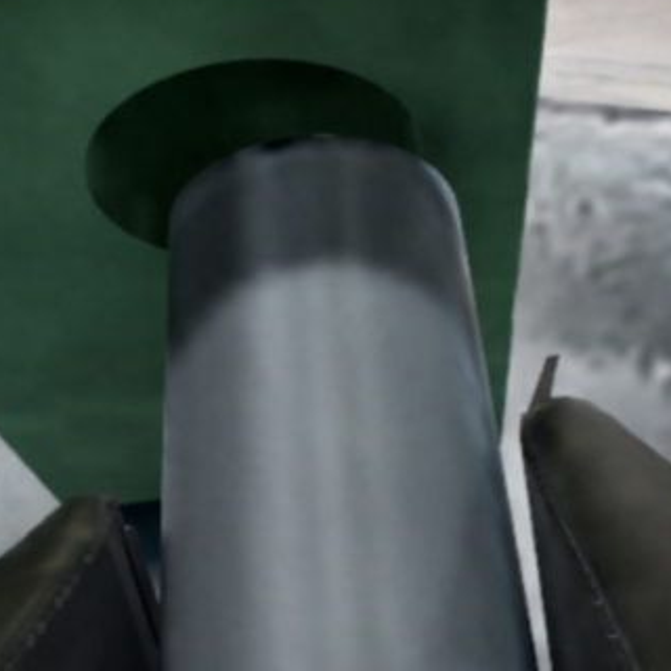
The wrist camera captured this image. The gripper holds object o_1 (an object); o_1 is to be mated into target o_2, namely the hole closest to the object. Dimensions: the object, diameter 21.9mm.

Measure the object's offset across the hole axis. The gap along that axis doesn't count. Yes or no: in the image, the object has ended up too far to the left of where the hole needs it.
No

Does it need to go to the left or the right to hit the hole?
left

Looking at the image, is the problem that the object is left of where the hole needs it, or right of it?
It's right of it.

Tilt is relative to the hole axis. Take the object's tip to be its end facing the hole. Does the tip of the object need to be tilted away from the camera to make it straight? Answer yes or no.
no

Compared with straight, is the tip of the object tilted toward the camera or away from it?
The tip is tilted 6° away from the camera.

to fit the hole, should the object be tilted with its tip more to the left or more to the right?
left
